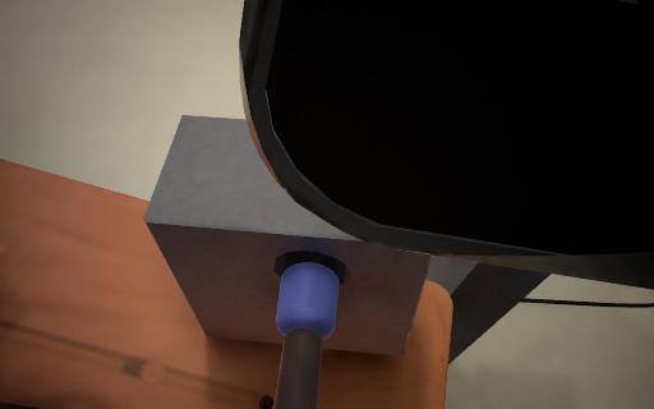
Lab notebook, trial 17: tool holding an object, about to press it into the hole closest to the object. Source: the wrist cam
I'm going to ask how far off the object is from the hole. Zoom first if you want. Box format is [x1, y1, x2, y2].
[240, 179, 470, 409]
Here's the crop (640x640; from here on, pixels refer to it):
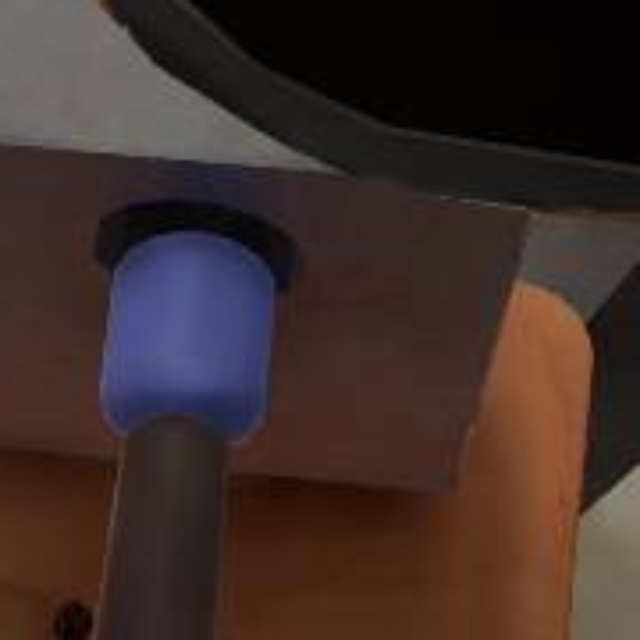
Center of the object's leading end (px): (197, 262)
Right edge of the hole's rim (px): (305, 271)
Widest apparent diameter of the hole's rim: 215 px
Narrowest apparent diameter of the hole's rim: 101 px
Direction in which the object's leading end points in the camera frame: [0.08, -0.77, 0.64]
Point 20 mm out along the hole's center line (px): (161, 497)
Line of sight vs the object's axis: 58.0 degrees
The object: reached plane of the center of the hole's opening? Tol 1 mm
Yes
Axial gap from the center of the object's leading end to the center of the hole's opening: 0.3 mm
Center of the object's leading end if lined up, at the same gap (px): (196, 259)
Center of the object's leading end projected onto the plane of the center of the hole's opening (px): (198, 258)
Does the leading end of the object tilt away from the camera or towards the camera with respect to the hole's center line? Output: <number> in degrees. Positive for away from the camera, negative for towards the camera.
4.5
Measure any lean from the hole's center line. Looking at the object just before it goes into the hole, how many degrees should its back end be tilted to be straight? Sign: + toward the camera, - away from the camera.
-4.5°
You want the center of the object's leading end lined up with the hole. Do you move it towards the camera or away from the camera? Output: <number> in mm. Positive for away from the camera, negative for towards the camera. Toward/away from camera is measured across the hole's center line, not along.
-0.5
